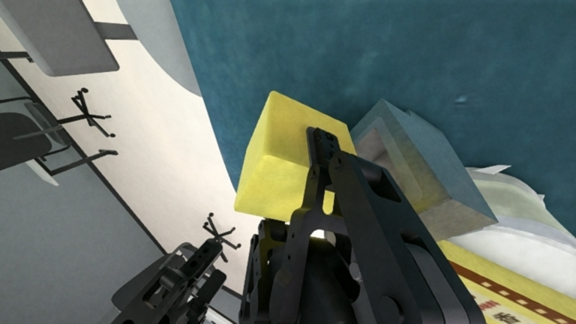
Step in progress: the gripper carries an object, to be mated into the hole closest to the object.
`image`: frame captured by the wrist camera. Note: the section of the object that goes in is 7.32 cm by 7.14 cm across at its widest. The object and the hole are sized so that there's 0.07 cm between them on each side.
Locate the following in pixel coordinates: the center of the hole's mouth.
x=354, y=179
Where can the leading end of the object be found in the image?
x=328, y=175
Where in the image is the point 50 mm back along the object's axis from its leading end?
x=279, y=158
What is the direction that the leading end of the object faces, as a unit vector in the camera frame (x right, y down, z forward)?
[0.89, 0.31, 0.34]
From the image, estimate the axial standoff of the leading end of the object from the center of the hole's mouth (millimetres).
20 mm
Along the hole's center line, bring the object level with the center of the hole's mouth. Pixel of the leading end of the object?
x=346, y=183
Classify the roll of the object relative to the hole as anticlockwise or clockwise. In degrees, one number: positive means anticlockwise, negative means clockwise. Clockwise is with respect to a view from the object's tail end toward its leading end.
-1
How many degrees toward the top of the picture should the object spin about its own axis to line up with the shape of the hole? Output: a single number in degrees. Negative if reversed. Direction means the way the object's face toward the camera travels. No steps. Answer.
1
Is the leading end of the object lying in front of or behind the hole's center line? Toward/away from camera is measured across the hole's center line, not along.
Behind
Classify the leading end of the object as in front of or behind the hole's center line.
Behind
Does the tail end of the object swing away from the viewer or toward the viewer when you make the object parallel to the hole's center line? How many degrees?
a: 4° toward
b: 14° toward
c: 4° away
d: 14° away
c
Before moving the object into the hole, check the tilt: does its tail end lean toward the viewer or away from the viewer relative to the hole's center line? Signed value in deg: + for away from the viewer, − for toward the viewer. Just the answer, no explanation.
-4
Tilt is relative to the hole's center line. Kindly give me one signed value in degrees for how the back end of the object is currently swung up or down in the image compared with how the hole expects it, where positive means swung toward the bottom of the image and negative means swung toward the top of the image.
+3°
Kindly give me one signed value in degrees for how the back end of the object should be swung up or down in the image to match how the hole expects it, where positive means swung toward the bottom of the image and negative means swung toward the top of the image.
-3°
